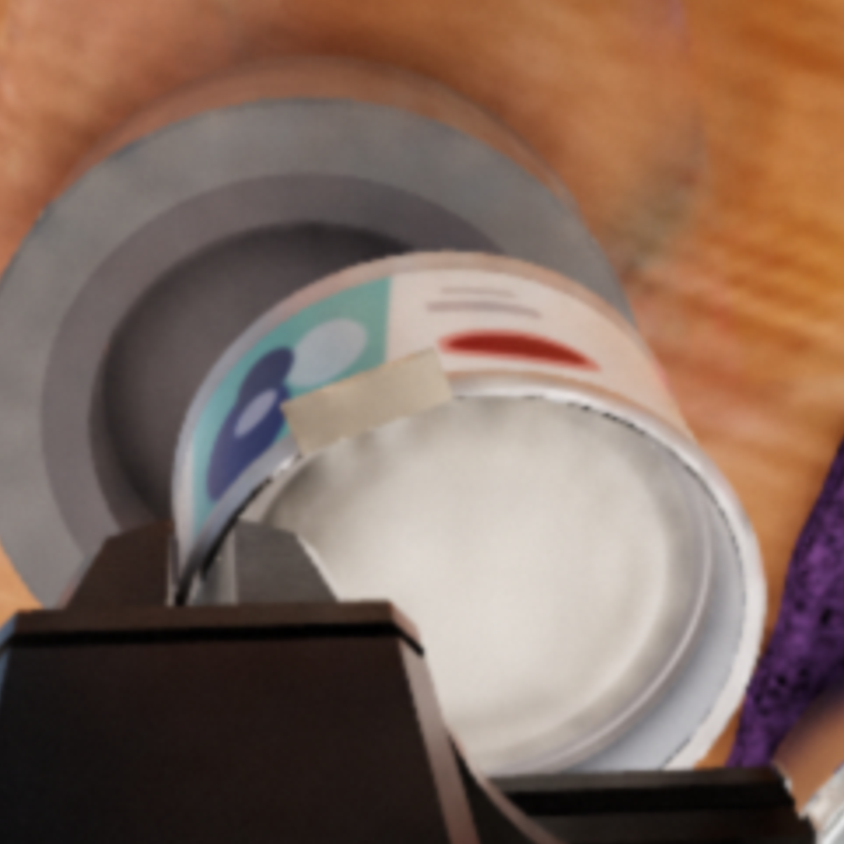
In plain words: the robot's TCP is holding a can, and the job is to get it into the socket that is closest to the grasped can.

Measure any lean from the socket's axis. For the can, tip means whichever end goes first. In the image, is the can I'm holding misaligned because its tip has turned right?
No

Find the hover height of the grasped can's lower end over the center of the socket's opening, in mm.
37.6

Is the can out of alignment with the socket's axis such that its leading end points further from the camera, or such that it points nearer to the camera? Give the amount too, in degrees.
7° nearer

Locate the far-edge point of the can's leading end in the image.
(427, 686)

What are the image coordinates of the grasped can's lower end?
(429, 481)

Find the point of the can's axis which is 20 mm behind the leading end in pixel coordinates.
(454, 575)

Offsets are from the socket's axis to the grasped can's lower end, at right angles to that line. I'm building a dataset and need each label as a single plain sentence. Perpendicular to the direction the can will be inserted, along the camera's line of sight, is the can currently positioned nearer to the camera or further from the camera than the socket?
It is positioned nearer to the camera.

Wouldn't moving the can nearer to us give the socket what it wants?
No

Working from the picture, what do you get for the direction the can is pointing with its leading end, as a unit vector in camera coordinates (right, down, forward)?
[-0.08, -0.39, 0.92]

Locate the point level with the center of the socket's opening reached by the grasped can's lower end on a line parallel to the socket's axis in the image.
(417, 373)
